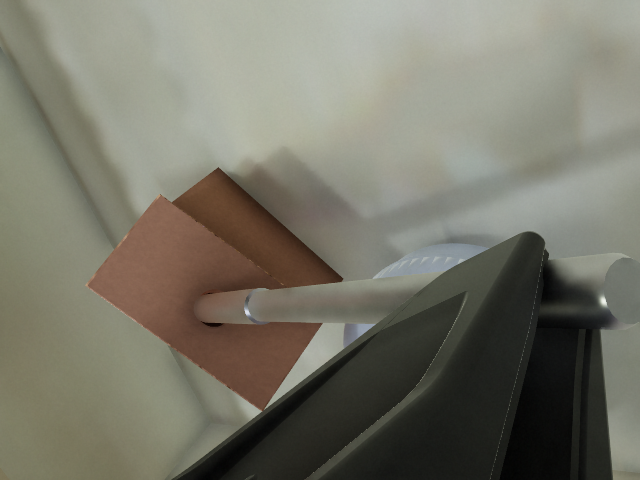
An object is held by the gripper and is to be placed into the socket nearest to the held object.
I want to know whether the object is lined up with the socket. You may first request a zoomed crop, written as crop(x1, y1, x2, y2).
crop(160, 250, 260, 350)
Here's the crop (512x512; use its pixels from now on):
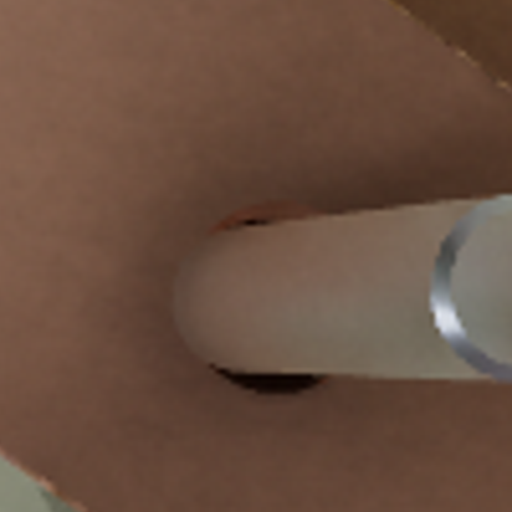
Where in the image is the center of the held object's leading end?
(242, 299)
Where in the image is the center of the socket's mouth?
(279, 297)
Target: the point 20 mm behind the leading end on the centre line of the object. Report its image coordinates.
(338, 295)
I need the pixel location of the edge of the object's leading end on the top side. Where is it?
(245, 226)
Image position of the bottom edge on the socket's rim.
(277, 394)
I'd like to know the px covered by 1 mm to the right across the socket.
17.5
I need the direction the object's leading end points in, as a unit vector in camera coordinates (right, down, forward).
[-0.40, 0.10, 0.91]
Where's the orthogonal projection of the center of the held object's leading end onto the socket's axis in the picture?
(280, 295)
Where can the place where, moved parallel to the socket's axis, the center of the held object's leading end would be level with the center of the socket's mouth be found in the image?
(241, 300)
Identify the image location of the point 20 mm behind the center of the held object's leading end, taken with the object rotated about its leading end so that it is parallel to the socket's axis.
(263, 275)
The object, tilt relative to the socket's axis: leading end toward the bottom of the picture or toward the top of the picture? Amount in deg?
3° up
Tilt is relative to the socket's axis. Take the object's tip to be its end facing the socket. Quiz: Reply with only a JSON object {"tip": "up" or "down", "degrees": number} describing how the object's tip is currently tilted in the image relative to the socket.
{"tip": "up", "degrees": 3}
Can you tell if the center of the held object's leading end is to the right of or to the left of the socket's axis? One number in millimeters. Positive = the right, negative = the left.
-2.1
